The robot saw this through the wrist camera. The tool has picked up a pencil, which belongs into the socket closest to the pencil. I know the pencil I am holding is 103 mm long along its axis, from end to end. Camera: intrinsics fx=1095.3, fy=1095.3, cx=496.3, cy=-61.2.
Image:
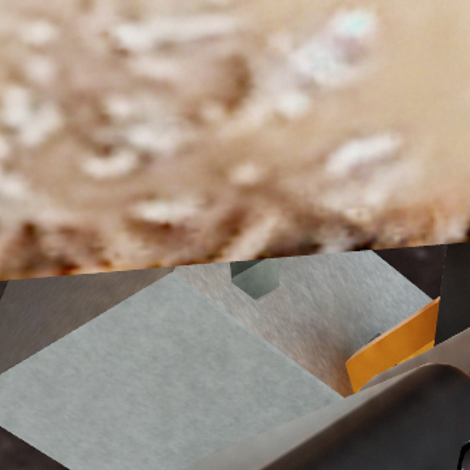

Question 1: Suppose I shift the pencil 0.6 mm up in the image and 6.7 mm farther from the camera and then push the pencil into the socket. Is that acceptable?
Not yet. Tilt the pencil's back end 7° down in the image and 12° closer to the camera, pivoting on its leading end. Then make that move, and guide it straight in.
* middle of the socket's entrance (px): (384, 365)
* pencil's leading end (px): (365, 379)
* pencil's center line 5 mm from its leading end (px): (394, 360)
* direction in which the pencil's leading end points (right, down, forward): [-0.78, 0.58, 0.23]
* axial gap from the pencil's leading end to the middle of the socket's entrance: 2.2 mm
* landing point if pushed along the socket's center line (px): (353, 384)
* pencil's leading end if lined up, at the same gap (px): (395, 360)
